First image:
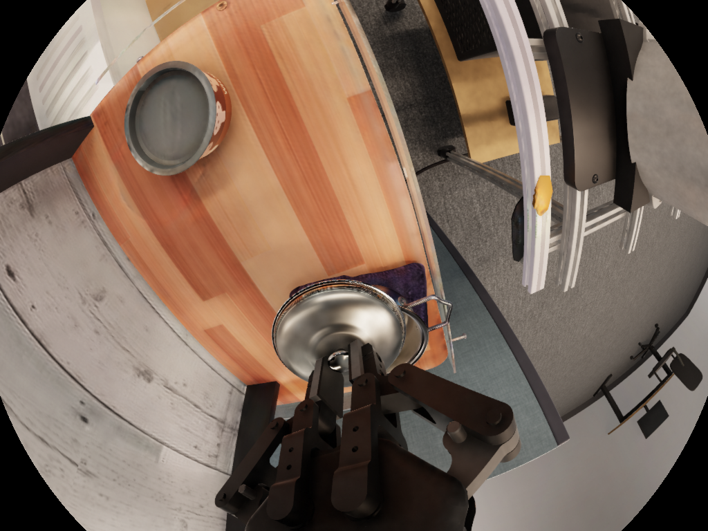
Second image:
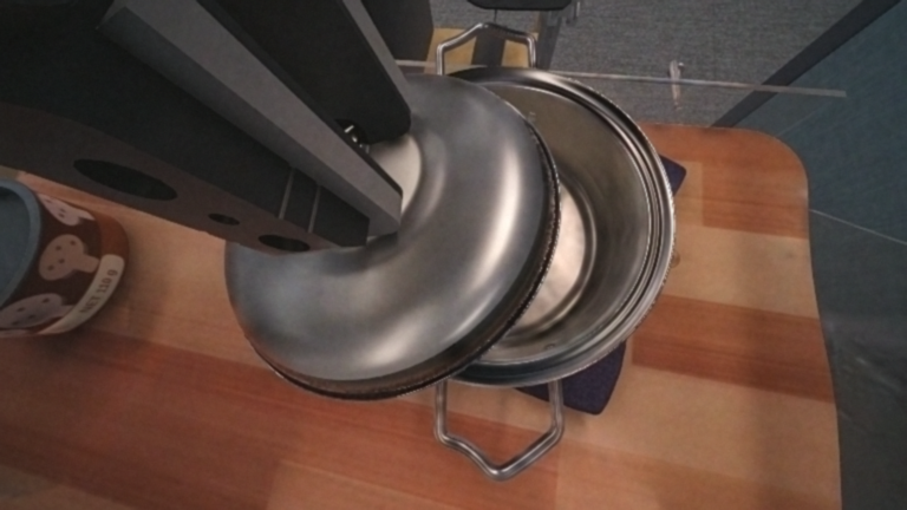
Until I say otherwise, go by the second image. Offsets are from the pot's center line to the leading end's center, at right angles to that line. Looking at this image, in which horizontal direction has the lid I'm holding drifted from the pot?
To the left.

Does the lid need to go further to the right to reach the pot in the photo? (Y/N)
Y

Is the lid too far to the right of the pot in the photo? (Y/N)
N

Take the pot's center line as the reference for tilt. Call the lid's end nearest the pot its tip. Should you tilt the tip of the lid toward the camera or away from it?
away

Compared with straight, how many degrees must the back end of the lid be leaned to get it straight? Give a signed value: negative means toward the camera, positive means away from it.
-10°

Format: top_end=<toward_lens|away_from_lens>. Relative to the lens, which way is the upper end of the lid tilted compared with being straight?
top_end=away_from_lens

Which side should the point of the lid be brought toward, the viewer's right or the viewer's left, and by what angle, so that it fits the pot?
The viewer's left, 5°

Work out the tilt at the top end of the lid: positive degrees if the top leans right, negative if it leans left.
-5°

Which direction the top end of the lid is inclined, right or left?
It is inclined to the left.
